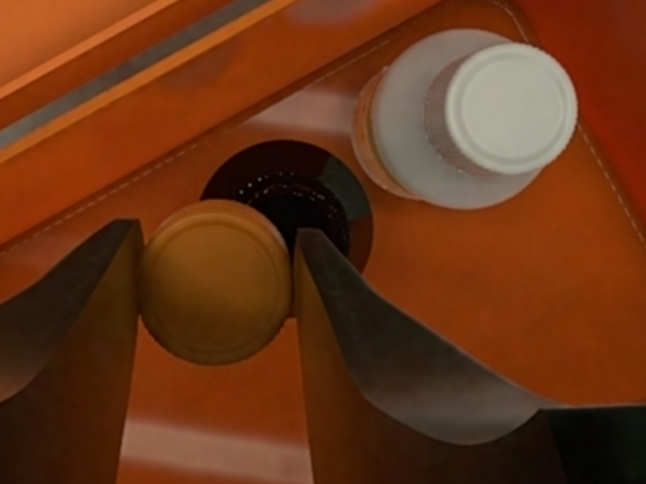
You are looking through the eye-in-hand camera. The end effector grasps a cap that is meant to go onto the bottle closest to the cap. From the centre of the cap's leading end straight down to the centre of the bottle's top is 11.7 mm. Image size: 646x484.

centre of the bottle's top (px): [288, 242]
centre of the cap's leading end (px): [217, 274]
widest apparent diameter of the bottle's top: 115 px
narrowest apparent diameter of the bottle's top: 113 px
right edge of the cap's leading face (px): [291, 274]
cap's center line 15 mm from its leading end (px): [213, 286]
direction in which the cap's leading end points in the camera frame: [0.01, 0.01, 1.00]
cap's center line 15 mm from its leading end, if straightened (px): [212, 285]
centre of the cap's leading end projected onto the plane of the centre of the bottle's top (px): [220, 266]

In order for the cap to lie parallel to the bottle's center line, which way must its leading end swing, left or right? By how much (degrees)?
right, 1.1 degrees

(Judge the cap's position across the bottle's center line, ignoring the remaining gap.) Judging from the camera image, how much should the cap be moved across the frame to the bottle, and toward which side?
14.2 mm toward the right

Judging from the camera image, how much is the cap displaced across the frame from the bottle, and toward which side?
14.2 mm toward the left

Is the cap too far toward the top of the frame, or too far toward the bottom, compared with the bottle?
Too far toward the bottom

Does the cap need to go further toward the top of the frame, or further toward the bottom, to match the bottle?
Further toward the top
